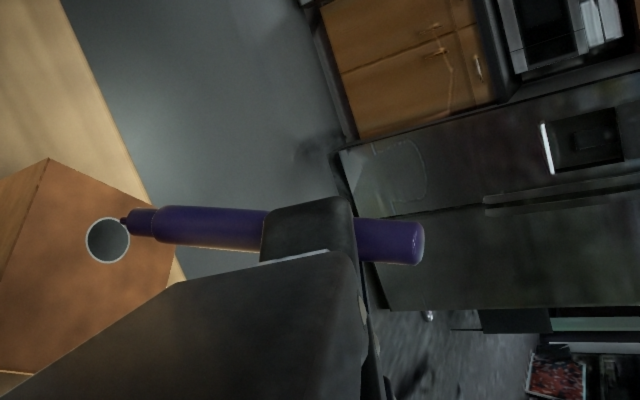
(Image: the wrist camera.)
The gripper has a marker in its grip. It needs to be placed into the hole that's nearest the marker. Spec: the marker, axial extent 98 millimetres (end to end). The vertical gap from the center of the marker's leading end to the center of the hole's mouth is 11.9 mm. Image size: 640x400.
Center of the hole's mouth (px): x=108, y=240
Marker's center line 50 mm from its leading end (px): x=249, y=231
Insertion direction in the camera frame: [-0.82, 0.17, 0.55]
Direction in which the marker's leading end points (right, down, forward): [-0.90, -0.04, 0.42]
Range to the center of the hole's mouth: 17.1 cm
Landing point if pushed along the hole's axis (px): x=101, y=225
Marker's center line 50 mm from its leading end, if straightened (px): x=228, y=192

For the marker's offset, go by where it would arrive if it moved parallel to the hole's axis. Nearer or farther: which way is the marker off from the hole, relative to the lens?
Nearer

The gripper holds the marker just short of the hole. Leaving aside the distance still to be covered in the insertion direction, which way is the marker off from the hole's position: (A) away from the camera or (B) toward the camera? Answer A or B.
B

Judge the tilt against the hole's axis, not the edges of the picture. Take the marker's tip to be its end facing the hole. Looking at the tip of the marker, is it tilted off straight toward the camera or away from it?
Toward

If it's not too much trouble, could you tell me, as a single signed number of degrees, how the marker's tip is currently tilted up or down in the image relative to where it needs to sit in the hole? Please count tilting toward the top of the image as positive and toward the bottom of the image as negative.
+14°

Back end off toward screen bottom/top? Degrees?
Toward screen bottom, 14°
